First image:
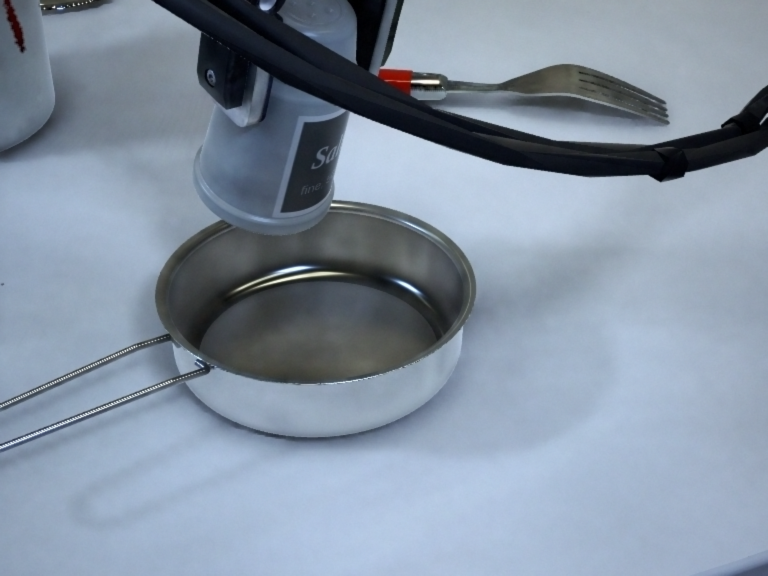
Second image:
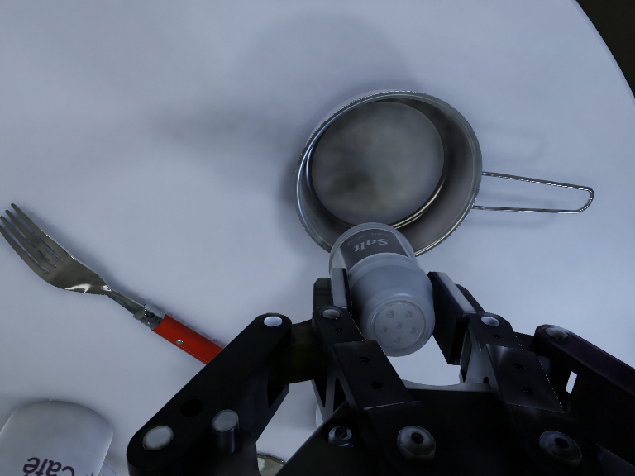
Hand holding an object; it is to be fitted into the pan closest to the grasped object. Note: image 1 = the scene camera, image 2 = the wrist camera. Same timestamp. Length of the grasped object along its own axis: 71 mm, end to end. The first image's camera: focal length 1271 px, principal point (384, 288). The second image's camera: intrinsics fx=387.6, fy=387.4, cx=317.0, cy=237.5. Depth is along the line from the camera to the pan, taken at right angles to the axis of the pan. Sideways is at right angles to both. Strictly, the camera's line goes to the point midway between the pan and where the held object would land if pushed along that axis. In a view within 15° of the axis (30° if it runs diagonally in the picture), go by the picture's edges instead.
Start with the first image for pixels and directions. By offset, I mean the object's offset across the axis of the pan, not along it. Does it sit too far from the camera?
Yes.
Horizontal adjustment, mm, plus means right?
15.5 mm
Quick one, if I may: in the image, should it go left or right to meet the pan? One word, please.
right
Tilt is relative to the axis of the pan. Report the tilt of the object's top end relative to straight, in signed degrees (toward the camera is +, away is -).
+12.3°
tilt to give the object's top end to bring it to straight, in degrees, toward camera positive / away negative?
-12.3°
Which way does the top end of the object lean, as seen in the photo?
Right
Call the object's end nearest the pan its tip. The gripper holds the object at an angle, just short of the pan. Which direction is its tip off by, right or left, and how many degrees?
Left, 14.1 degrees
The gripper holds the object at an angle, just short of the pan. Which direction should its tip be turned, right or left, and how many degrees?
Right, 14.1 degrees
